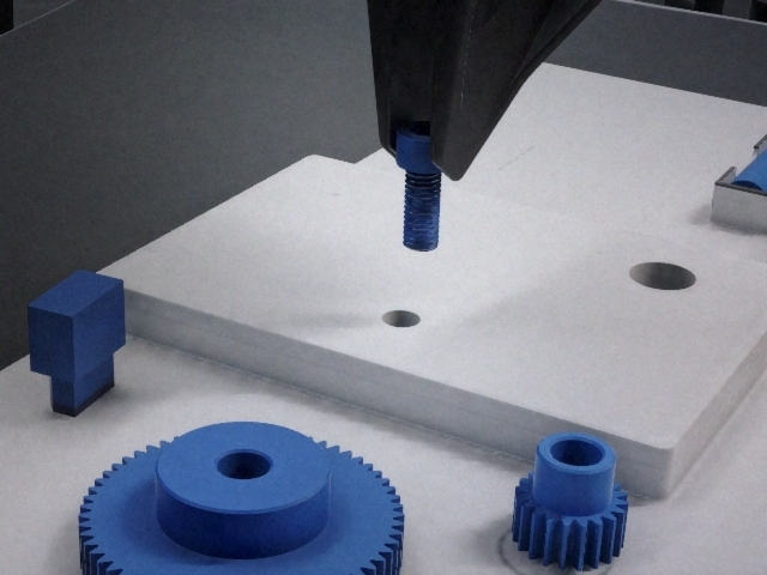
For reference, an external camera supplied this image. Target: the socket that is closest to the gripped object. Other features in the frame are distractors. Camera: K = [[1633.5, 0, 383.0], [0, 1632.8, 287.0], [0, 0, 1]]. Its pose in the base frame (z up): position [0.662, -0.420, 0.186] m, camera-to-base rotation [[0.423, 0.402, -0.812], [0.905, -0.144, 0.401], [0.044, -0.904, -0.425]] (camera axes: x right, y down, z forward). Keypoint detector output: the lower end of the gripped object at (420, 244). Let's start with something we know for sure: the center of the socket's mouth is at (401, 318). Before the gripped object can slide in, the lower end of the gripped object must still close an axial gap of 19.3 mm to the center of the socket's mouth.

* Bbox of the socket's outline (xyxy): [382, 310, 420, 326]
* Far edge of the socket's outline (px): (401, 310)
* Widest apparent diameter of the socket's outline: 38 px
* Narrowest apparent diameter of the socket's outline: 17 px
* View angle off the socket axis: 64°
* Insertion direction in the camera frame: [-0.04, 0.90, 0.42]
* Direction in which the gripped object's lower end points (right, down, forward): [-0.04, 0.90, 0.44]
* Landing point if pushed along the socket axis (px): (416, 319)
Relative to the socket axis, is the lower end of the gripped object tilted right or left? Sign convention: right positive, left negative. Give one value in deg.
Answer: 0
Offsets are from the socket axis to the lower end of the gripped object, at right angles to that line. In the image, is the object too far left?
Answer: No
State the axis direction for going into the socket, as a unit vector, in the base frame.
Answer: [0.00, 0.00, -1.00]
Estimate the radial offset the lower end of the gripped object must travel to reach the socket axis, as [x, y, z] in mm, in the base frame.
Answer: [-1.9, -3.0, 0.0]
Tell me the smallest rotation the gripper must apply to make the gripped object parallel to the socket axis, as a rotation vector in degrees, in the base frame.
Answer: [-1, -1, 0]
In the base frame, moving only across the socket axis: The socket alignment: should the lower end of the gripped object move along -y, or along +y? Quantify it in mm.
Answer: -y, 3.0 mm
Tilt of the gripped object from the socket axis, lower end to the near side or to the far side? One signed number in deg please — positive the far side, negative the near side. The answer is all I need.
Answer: 1
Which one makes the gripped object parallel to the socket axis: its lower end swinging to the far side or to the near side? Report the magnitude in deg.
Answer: Near side, 1°
